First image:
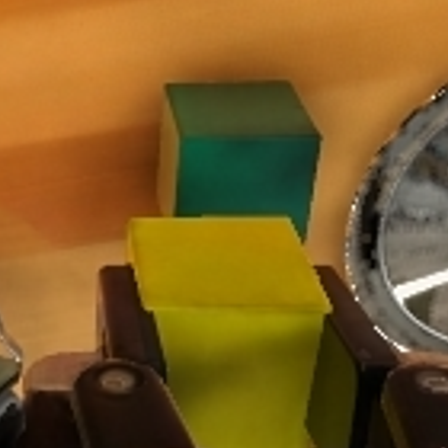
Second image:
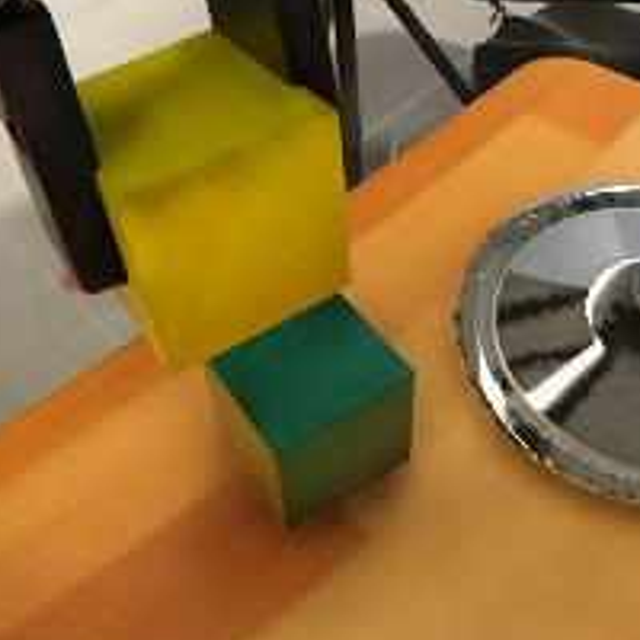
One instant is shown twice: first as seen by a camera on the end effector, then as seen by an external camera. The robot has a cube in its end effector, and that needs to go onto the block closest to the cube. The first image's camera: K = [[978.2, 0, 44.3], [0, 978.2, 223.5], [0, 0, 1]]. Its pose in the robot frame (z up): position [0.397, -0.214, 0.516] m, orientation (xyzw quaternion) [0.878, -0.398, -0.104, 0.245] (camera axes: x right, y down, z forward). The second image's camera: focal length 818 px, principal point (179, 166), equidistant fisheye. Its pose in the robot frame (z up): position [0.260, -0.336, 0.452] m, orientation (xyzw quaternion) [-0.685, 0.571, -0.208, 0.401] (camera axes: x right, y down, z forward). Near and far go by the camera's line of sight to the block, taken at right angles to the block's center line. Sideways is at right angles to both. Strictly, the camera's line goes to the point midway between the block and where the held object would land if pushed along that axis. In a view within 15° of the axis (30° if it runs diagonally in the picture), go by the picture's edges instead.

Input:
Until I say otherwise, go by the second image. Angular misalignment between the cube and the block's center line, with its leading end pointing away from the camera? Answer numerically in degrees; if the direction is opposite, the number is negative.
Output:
-1

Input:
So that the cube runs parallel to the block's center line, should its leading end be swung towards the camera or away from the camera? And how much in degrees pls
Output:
1 deg away

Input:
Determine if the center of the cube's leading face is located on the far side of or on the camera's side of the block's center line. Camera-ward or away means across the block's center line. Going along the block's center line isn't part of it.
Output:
camera's side

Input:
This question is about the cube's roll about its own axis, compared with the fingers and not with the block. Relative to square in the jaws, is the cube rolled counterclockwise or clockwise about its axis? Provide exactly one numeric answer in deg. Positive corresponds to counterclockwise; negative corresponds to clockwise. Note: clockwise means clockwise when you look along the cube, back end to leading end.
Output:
1

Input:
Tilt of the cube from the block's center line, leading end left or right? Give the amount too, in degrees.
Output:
1 deg right

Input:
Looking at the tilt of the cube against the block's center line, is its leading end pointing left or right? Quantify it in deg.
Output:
1 deg right

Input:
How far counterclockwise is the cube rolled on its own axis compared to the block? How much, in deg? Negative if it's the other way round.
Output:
0

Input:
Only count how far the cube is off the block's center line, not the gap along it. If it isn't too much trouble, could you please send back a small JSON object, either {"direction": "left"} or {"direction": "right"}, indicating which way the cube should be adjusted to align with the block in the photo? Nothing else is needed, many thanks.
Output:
{"direction": "right"}

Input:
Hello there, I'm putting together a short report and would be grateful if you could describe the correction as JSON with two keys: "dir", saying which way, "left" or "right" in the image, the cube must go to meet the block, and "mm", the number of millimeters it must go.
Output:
{"dir": "right", "mm": 12.1}
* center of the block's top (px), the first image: (244, 200)
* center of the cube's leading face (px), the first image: (202, 289)
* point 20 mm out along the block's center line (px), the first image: (263, 251)
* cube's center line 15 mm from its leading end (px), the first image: (215, 338)
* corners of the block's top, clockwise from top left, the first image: (179, 136), (324, 135), (304, 260), (169, 260)
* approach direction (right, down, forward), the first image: [-0.01, -0.51, 0.86]
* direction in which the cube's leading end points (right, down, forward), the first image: [-0.01, -0.49, 0.87]
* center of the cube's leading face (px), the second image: (213, 268)
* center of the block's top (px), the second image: (303, 358)
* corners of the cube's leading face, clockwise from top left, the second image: (88, 252), (245, 180), (354, 285), (172, 380)
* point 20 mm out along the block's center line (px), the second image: (295, 280)
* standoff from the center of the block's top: 31.5 mm
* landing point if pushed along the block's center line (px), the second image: (239, 395)
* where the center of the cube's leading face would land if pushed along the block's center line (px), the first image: (179, 204)
